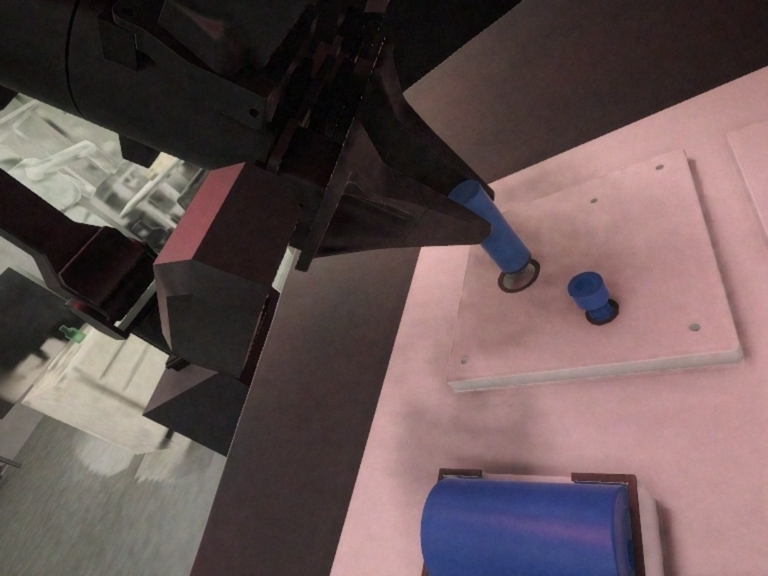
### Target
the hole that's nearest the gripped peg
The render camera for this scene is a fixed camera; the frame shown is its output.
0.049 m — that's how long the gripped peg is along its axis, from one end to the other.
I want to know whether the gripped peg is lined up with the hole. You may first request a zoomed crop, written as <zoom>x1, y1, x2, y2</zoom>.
<zoom>410, 170, 600, 360</zoom>
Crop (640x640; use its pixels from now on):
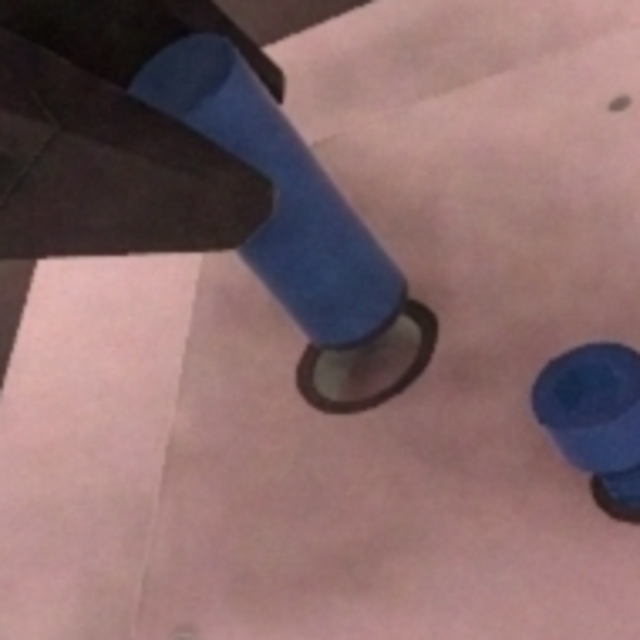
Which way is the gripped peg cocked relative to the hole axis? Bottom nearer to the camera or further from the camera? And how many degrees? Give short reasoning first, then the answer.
Bottom at (356, 307)
30 mm back along its center line: (253, 176)
If it were straight, that would be at (254, 164)
The difference has a component of 8.8 px nearer to the camera
At about 4.14 px/mm, that's 8.8 / 4.14 = 2.1 mm
Its back end leans asin(2.1 / 30) = 4° that way, so its bottom points further from the camera
So: 4 degrees further
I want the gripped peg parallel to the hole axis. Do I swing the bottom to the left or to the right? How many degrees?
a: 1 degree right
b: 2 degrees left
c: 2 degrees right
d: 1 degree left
b
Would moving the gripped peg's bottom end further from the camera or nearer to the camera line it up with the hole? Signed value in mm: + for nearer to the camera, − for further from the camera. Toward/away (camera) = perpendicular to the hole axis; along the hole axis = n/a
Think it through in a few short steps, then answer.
Bottom at (356, 307), hole at (364, 355)
Gap along the axis ≈ 9.0 mm
Pushed straight in, it lands at (384, 346)
Its miss has a component of 3.8 px nearer to the camera
Scale that way ≈ 4.55 px/mm
Offset = 3.8 / 4.55 = 0.8 mm
So: -0.8
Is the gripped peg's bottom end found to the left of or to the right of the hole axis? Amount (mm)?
3.0 mm right
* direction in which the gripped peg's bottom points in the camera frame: [0.63, 0.54, 0.56]
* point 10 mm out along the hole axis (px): (333, 312)
